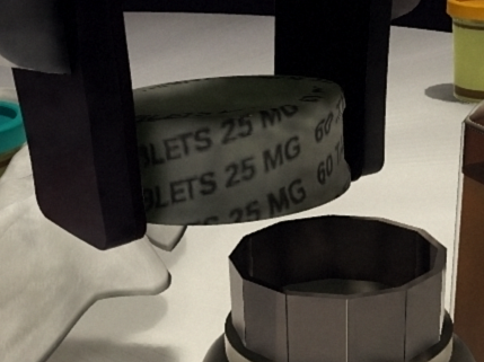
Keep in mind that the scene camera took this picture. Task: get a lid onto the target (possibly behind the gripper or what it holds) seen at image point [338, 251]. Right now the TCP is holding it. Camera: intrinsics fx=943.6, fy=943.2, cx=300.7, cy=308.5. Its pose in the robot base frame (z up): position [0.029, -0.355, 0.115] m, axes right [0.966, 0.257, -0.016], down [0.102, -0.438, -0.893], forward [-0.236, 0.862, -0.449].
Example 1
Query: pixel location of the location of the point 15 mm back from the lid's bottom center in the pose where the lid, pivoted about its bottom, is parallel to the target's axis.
(222, 95)
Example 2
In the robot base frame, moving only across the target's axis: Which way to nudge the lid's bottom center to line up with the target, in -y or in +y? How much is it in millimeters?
-y, 5 mm
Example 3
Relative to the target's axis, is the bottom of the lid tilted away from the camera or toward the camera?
Toward
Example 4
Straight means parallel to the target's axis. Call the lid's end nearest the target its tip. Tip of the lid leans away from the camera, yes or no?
No
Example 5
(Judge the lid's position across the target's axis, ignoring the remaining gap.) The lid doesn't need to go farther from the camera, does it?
No, it doesn't.
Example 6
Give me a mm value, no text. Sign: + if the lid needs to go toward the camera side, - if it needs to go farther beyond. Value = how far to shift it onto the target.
10
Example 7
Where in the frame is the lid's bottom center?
(227, 188)
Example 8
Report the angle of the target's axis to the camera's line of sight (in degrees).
67°
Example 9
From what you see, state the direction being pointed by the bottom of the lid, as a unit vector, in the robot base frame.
[0.07, -0.06, -1.00]
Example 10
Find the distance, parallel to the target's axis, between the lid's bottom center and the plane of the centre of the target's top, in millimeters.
7 mm
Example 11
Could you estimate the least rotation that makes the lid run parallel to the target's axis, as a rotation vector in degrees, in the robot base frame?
[4, 4, 0]
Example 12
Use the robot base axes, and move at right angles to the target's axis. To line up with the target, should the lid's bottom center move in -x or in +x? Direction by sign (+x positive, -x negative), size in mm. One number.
19
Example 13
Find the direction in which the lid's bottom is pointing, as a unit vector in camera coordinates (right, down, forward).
[0.06, 0.92, 0.38]
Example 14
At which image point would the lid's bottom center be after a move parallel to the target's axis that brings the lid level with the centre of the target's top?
(229, 229)
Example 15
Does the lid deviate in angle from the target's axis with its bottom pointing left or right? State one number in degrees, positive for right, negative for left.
3
